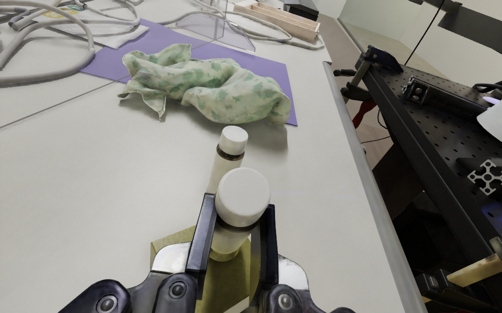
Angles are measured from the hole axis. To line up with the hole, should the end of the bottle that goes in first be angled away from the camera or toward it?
toward
